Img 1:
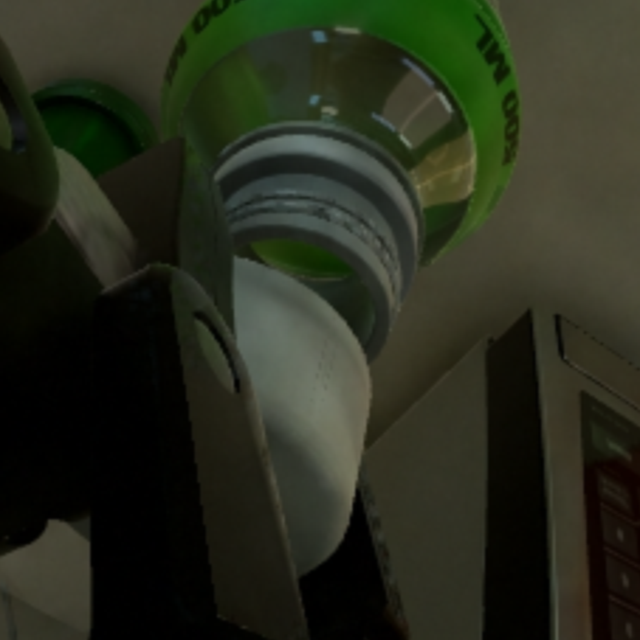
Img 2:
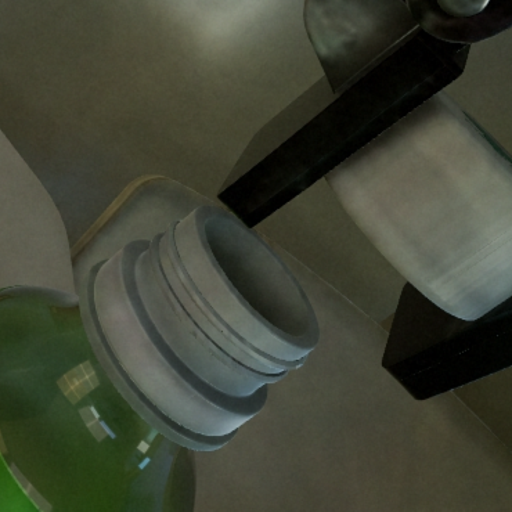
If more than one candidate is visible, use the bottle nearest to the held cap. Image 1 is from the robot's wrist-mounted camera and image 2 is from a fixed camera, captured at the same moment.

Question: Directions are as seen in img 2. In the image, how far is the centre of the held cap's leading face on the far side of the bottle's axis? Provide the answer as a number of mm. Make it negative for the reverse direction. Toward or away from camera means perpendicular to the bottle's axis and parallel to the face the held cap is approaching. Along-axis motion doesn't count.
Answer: +2.3
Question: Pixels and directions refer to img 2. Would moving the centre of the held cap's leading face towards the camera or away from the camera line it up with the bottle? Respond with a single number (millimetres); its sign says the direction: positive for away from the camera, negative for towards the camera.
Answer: -2.3
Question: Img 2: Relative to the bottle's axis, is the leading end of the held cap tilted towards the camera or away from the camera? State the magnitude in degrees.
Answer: 0.5° towards
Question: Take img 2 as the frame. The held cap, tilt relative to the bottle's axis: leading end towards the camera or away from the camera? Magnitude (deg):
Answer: 0.5° towards
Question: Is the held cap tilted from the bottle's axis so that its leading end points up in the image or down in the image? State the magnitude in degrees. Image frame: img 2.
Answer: 0.3° down
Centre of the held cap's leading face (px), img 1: (224, 370)
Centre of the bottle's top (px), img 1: (287, 313)
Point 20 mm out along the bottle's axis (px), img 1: (254, 430)
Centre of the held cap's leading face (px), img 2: (390, 231)
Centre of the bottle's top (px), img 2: (258, 272)
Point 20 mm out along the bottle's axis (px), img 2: (367, 186)
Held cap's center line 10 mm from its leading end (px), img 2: (451, 184)
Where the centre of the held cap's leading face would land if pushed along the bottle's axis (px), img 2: (292, 305)
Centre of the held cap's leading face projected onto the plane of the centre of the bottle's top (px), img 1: (259, 270)
